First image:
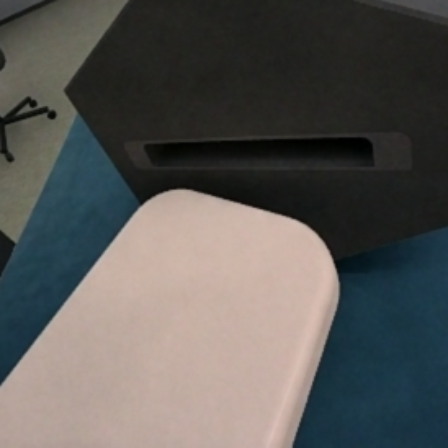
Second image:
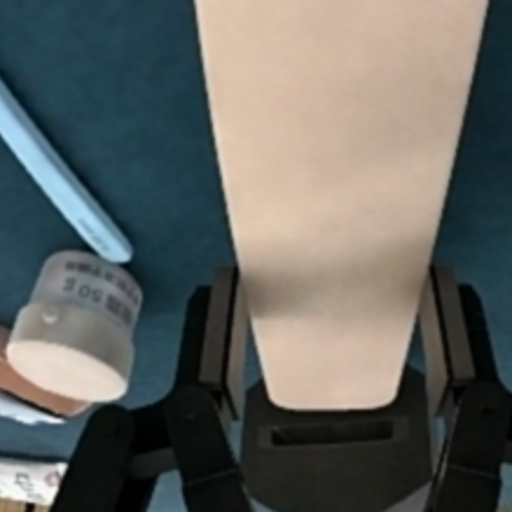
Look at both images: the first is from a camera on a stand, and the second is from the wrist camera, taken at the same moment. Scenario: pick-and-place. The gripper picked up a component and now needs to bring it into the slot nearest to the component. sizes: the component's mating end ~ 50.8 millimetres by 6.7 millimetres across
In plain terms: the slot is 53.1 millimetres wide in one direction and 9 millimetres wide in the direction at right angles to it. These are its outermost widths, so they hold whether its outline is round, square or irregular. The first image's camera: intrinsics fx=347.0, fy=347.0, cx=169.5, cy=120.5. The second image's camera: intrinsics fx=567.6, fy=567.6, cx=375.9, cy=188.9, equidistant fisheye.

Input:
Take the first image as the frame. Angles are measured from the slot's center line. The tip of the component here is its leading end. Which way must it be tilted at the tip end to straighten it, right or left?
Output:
left
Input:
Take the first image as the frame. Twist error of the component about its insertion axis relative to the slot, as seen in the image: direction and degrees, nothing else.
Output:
counterclockwise 2°
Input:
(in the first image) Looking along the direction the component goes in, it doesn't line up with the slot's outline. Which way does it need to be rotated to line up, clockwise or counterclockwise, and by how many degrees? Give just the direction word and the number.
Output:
clockwise 2
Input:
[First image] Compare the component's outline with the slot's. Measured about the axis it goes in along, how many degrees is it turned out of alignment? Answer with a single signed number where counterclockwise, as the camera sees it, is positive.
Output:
+2 degrees
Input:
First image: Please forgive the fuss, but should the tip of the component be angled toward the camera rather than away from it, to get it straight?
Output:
No
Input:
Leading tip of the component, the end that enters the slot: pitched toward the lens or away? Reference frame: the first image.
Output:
Toward the lens
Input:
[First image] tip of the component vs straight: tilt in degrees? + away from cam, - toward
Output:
-5°
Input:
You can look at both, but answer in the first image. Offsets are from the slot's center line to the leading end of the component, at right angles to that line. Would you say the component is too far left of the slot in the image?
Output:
No
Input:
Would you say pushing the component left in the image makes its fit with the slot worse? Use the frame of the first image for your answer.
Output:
No
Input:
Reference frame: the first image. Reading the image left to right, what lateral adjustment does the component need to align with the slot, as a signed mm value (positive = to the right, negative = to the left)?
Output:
-2 mm
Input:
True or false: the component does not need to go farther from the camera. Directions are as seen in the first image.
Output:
True
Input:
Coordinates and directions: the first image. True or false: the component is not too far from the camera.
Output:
False
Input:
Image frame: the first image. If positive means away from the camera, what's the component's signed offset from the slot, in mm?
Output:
+11 mm
